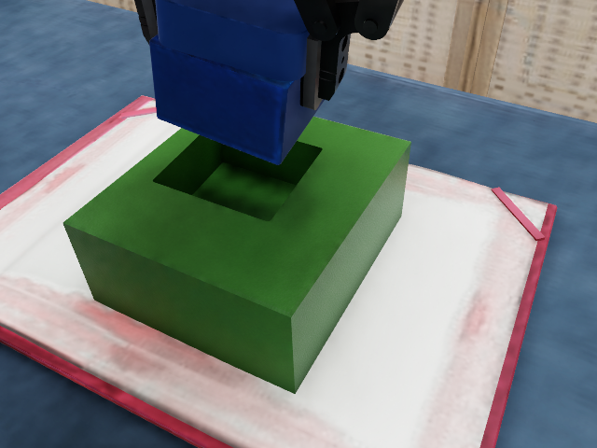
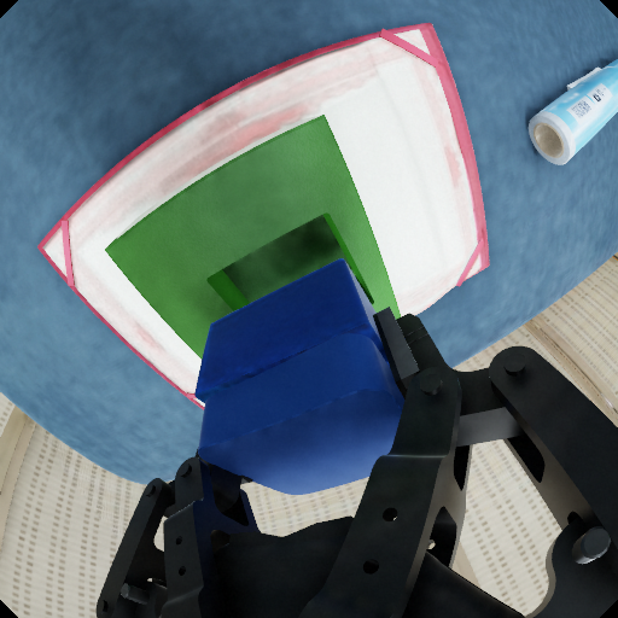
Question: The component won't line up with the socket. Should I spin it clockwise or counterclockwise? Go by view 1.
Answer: Spin it 3° clockwise.
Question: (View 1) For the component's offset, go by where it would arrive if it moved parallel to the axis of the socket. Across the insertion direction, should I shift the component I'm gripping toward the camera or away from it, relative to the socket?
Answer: I should shift it toward the camera.
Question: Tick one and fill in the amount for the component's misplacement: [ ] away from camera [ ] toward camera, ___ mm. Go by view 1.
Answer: Away from camera, 2 mm
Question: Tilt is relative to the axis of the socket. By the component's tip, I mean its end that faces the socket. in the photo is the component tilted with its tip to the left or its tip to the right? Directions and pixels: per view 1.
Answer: left
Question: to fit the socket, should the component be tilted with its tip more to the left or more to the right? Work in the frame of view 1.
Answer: right
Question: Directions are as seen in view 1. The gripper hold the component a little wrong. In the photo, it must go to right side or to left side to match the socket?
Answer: Left side
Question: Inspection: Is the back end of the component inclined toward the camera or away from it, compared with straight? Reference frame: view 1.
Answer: The back end is inclined 5° toward the camera.
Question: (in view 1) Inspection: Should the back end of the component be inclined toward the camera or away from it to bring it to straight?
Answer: The back end should be inclined 5° away from the camera.
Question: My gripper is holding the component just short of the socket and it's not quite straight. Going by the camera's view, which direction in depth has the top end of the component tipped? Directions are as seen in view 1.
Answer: Toward the camera
